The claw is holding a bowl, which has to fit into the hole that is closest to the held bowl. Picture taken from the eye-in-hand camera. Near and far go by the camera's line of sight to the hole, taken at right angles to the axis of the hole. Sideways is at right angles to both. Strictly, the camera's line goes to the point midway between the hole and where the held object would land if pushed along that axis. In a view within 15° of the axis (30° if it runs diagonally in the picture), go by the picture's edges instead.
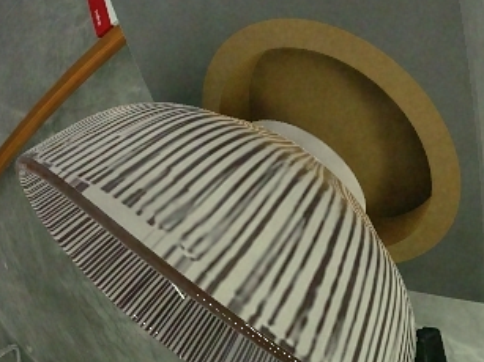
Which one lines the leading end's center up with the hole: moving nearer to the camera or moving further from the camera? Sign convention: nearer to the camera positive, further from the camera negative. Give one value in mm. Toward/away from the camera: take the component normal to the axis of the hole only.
7.6
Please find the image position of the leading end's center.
(295, 184)
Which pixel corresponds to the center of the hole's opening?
(312, 163)
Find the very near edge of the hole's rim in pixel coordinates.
(380, 87)
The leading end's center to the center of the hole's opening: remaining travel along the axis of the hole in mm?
4.9 mm
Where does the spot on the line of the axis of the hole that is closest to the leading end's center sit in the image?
(304, 173)
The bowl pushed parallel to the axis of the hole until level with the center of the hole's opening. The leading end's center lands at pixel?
(303, 175)
